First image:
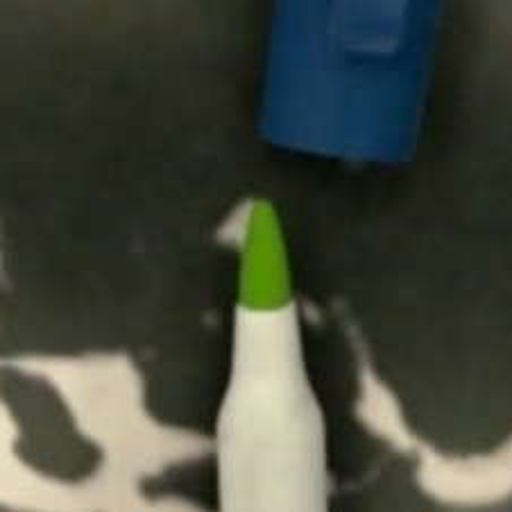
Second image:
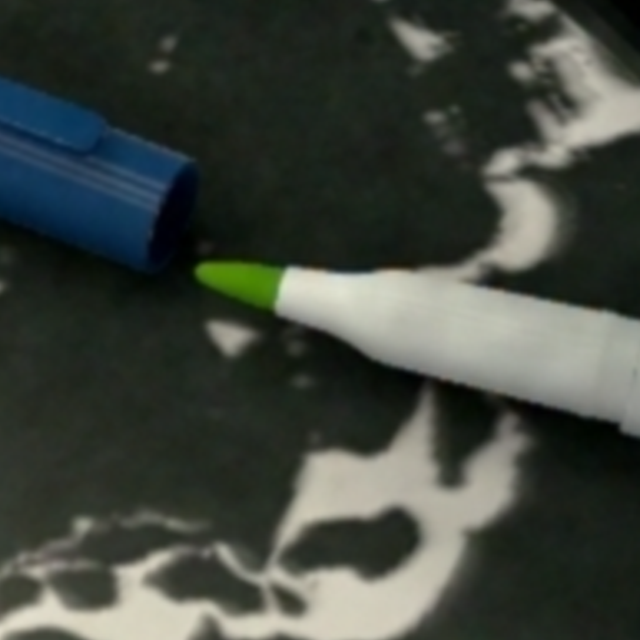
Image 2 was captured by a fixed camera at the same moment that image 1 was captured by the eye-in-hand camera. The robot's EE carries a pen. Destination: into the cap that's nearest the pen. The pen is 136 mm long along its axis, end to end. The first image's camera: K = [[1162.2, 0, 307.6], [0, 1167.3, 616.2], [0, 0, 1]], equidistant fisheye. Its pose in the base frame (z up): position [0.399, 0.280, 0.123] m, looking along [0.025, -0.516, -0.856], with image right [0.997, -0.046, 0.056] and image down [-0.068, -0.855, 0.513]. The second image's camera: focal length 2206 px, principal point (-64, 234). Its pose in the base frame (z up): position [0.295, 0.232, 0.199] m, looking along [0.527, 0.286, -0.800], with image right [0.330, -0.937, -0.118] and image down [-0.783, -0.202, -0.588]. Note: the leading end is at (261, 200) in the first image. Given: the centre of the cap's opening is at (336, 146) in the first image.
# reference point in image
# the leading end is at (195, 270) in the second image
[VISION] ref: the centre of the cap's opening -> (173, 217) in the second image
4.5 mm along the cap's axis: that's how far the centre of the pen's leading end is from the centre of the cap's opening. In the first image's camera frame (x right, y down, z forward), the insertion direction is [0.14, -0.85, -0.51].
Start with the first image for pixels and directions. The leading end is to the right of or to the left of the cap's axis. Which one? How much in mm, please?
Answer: Left, 4.6 mm
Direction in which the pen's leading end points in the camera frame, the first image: [-0.02, -0.86, -0.52]
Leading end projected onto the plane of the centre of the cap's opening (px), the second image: (149, 252)
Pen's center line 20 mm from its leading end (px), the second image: (426, 324)
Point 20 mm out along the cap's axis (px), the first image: (296, 408)

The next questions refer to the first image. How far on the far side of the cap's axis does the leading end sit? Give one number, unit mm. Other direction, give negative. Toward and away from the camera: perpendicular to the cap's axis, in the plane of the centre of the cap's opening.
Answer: -0.9
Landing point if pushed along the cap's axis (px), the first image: (270, 138)

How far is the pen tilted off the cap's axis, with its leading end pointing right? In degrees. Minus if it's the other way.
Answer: -10

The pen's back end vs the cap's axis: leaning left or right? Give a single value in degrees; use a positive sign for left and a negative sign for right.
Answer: -10
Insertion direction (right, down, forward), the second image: [-0.86, -0.35, 0.38]
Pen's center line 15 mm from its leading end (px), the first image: (269, 398)

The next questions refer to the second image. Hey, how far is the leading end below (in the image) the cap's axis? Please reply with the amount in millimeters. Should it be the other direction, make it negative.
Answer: +3.6

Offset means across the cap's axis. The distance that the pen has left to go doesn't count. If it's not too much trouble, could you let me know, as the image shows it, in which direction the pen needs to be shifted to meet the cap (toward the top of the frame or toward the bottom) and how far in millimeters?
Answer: Toward the top of the frame, 3.6 mm

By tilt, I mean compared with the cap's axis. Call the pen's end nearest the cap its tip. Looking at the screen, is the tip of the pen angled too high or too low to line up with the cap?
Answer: Too low

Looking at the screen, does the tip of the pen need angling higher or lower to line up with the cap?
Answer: Higher
